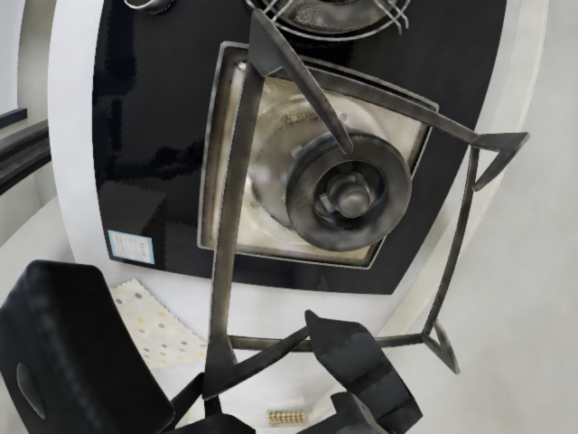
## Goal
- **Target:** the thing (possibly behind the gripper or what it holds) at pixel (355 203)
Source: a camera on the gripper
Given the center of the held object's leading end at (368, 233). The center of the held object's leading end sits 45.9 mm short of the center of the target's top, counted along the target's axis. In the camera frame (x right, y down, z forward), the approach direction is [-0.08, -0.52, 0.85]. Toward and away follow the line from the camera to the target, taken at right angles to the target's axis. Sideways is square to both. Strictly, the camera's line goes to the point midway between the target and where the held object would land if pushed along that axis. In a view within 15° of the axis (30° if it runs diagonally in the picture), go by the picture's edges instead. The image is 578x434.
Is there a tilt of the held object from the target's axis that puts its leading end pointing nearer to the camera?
No

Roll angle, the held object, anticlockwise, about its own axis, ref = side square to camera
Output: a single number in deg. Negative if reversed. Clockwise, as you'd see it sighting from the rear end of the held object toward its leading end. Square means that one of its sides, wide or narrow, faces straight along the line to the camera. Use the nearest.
18

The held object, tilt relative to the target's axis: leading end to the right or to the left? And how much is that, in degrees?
Left, 16°

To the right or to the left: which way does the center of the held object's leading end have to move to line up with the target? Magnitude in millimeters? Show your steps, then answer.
Leading end at (368, 233), target at (355, 203)
Gap along the axis ≈ 45.9 mm
Pushed straight on, it lands at (351, 204)
Its miss has a component of 3.5 px to the left
Scale that way ≈ 1.09 px/mm
Offset = 3.5 / 1.09 = 3.2 mm
Final answer: Right, 3.2 mm

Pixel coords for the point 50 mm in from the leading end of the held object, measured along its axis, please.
(404, 253)

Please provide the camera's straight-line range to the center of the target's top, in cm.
24.0 cm

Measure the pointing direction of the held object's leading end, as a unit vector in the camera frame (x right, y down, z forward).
[-0.18, -0.19, 0.97]

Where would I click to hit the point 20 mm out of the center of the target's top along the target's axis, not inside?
(362, 214)

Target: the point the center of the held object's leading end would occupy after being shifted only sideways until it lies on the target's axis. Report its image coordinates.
(372, 232)
